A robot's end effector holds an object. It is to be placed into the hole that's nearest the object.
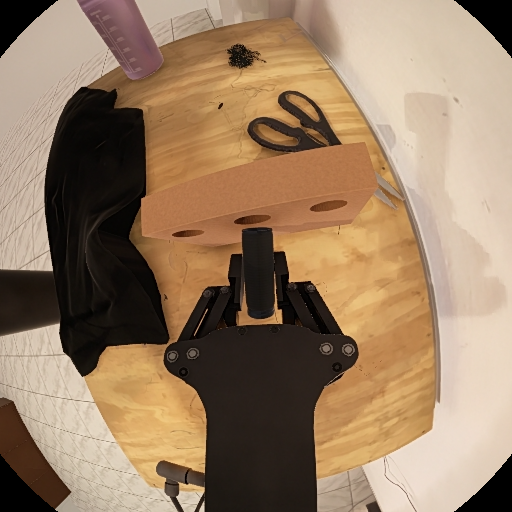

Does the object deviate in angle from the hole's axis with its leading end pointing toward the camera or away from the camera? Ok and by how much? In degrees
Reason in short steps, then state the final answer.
If it were straight, the object would be seen about 79° from end-on
It's seen about 97° from end-on
Its tail end leans 97 - 79 = 18° away from the camera, so its leading end points toward the camera
Answer: Toward, 18°
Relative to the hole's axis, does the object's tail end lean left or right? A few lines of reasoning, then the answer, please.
Leading end at (257, 229)
50 mm back along its center line: (260, 301)
If it were straight, that would be at (267, 307)
The difference has a component of 6.3 px left
At about 1.52 px/mm, that's 6.3 / 1.52 = 4.1 mm
Its tail end leans asin(4.1 / 50) = 5° that way, so its leading end points right
Answer: Left
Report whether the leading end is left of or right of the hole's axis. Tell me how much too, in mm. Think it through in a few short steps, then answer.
Leading end at (257, 229), hole at (252, 219)
Gap along the axis ≈ 5.8 mm
Pushed straight in, it lands at (255, 220)
Its miss has a component of 3.3 px right
Scale that way ≈ 1.58 px/mm
Offset = 3.3 / 1.58 = 2.1 mm
Answer: Right, 2.1 mm
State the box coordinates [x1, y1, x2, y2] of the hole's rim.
[233, 214, 270, 224]
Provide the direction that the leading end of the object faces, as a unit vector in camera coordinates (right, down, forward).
[-0.05, -0.97, -0.24]
